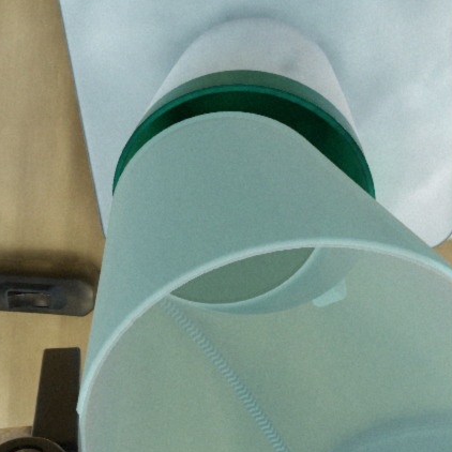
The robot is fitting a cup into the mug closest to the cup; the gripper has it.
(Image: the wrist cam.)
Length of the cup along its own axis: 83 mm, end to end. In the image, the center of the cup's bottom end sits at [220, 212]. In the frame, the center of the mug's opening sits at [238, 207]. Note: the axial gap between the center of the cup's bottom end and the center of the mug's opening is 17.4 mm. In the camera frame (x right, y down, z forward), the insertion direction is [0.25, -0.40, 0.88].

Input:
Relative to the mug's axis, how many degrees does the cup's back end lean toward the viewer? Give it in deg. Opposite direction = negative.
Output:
+2

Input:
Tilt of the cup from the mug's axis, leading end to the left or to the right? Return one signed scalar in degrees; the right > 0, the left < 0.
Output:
-13

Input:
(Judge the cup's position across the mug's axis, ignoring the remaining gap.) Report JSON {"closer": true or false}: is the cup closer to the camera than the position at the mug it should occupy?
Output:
{"closer": true}

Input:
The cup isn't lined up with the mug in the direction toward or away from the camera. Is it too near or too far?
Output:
Too near
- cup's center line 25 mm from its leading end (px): [237, 261]
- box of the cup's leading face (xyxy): [112, 110, 331, 304]
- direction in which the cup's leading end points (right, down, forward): [0.02, -0.39, 0.92]
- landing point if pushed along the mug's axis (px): [225, 184]
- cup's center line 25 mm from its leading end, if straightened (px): [213, 261]
